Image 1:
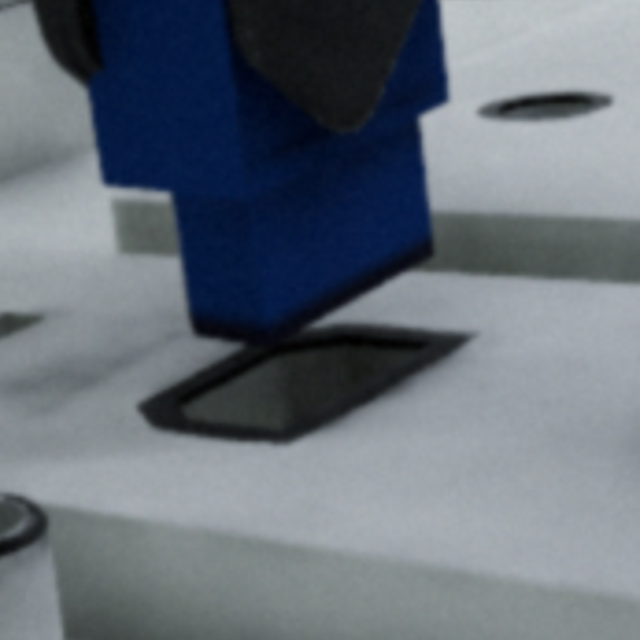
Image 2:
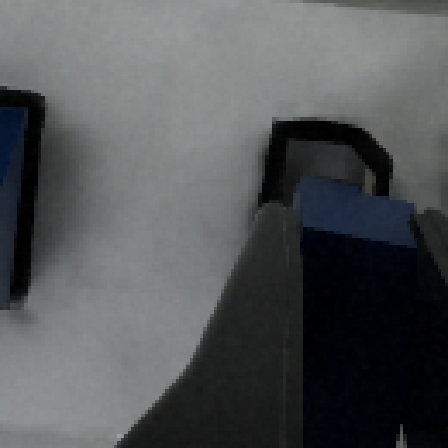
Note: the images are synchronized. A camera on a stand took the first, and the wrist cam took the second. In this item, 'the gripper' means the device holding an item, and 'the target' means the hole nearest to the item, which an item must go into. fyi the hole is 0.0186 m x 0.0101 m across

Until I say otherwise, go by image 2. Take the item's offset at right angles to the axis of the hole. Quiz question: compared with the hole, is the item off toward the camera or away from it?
Away from it
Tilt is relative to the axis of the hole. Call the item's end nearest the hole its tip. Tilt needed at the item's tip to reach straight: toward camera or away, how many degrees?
Toward, 4.3°
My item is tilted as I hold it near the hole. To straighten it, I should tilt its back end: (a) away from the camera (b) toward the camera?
a
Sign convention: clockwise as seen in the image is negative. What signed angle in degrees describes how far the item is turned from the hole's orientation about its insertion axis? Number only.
-5.3
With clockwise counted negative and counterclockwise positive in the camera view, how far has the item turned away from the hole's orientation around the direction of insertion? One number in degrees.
-5.3°
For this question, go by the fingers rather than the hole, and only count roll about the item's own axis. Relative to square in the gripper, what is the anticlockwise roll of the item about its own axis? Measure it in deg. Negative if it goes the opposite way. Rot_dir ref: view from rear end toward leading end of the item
-8.1
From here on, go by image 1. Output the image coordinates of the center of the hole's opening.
(292, 377)
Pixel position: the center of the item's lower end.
(297, 291)
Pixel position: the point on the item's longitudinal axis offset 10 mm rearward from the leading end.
(278, 144)
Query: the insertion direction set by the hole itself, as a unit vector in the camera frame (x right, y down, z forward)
[0.15, 0.96, 0.25]
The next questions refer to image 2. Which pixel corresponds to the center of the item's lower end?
(327, 262)
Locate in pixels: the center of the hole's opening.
(324, 225)
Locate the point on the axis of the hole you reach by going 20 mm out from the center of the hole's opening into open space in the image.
(339, 306)
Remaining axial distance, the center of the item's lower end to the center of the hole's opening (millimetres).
5 mm
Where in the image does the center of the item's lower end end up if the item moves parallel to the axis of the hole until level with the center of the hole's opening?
(324, 243)
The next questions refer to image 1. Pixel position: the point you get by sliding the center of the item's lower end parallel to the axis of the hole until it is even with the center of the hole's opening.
(305, 368)
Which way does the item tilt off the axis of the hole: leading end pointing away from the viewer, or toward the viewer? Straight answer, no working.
away
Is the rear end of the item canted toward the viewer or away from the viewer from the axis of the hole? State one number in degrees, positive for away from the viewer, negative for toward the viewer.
-4.1
